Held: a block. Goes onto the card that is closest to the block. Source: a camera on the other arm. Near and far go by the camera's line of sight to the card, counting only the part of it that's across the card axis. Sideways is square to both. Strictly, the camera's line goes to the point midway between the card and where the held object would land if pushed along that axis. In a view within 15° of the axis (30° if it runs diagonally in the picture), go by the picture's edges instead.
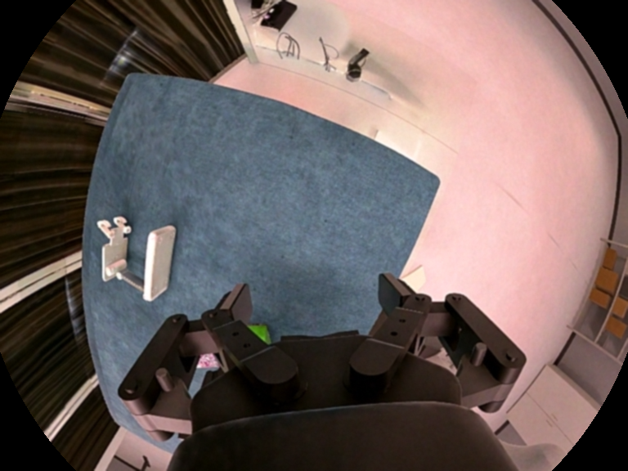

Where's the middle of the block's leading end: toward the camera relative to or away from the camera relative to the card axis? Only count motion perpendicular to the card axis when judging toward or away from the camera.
Toward
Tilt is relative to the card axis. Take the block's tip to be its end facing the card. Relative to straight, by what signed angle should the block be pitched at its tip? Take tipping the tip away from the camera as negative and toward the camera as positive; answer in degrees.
-11.3°
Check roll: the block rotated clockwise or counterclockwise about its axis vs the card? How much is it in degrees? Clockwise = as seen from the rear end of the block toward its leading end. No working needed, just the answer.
0.5° counterclockwise
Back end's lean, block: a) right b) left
a
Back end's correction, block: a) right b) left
b
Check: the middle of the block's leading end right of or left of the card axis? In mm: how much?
7.4 mm left
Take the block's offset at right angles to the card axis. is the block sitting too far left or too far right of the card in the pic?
too far left
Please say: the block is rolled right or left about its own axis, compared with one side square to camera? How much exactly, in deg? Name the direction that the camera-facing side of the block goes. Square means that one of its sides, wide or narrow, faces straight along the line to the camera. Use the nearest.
19.3° left
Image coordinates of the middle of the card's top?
(254, 344)
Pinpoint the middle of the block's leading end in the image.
(252, 338)
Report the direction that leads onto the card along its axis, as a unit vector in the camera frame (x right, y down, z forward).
[-0.04, -0.20, 0.98]
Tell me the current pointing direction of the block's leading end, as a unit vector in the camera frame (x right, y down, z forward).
[-0.07, -0.41, 0.91]
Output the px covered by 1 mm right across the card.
0.6
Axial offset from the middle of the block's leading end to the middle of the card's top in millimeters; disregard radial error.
Hard to tell from this far: about 0 to 42 mm. A closer look would settle it.
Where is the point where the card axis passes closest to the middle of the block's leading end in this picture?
(253, 347)
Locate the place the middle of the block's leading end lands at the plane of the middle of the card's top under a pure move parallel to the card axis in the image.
(253, 335)
